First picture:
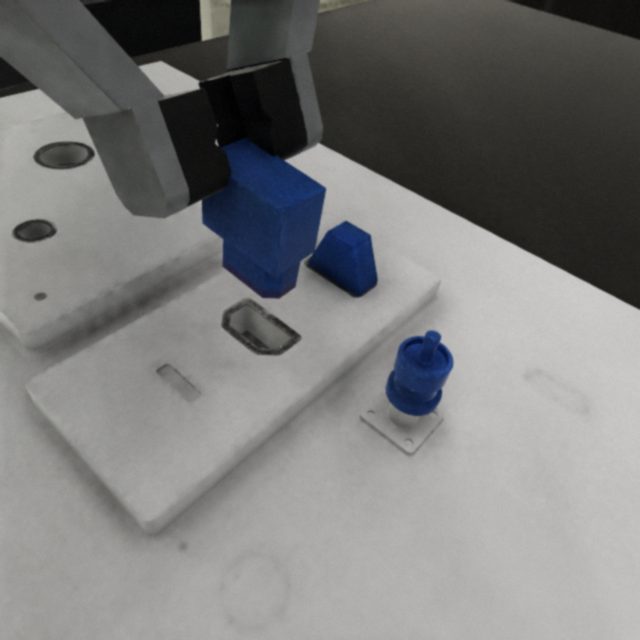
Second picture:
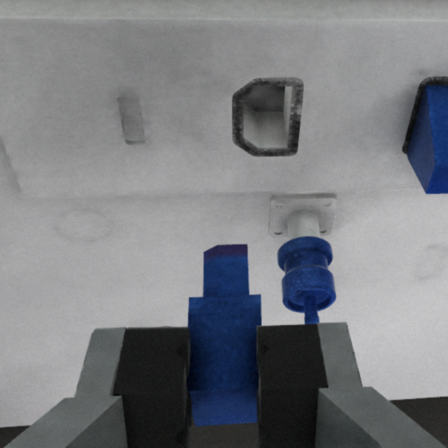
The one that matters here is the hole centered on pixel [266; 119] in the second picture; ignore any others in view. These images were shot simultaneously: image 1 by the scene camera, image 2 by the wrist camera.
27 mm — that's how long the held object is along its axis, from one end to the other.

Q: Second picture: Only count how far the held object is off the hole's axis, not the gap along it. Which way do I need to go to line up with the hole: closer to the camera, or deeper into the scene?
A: Closer to the camera.
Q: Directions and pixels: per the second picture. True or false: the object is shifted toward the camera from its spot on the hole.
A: False
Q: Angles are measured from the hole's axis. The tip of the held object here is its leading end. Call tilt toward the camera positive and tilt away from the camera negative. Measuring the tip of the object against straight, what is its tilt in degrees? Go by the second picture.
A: +5.1°
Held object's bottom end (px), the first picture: (254, 274)
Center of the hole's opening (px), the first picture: (257, 328)
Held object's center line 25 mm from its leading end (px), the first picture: (264, 180)
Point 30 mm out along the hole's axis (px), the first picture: (259, 243)
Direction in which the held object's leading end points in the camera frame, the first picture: [-0.17, 0.64, 0.75]
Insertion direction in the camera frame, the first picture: [-0.11, 0.70, 0.71]
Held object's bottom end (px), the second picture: (227, 266)
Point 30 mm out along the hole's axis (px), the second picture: (277, 236)
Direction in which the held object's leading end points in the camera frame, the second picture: [-0.09, -0.85, 0.52]
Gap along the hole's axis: 31 mm
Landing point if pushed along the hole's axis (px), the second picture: (222, 146)
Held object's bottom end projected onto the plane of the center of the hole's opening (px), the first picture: (252, 361)
